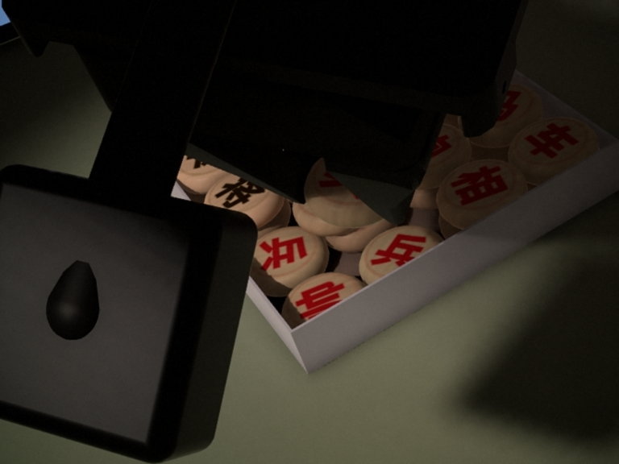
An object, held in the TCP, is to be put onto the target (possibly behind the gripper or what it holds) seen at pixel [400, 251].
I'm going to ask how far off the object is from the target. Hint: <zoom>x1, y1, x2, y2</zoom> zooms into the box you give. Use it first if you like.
<zoom>200, 100, 470, 370</zoom>
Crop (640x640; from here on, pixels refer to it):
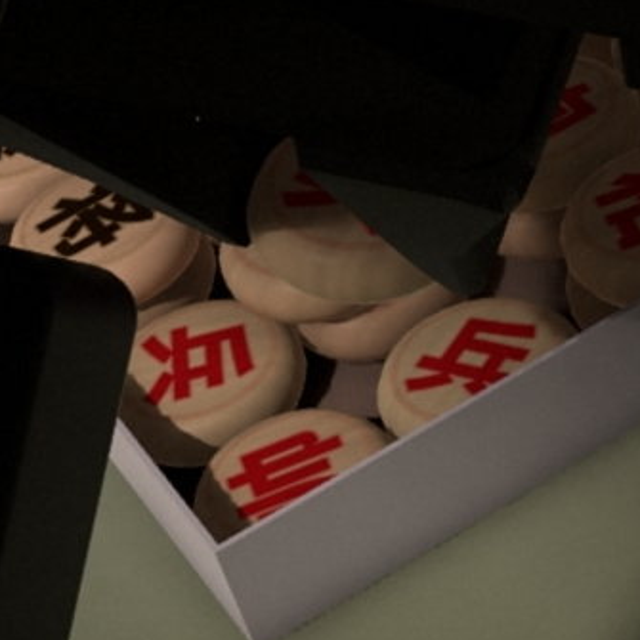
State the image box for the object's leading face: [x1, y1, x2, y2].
[256, 158, 478, 311]
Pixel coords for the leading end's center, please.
(367, 233)
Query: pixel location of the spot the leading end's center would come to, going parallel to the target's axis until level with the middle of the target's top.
(440, 441)
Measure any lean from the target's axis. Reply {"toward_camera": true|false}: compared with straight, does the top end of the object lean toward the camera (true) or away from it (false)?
{"toward_camera": true}
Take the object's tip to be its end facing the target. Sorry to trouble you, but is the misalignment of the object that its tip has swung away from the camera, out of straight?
Yes
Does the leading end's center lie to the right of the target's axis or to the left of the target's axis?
Left
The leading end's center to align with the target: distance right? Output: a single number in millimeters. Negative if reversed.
+7
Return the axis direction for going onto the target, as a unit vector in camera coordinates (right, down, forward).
[0.28, 0.73, 0.62]
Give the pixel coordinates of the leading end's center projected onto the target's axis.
(406, 151)
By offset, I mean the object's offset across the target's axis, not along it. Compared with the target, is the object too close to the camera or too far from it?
Too close
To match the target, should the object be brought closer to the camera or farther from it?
Farther
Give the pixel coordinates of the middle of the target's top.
(475, 359)
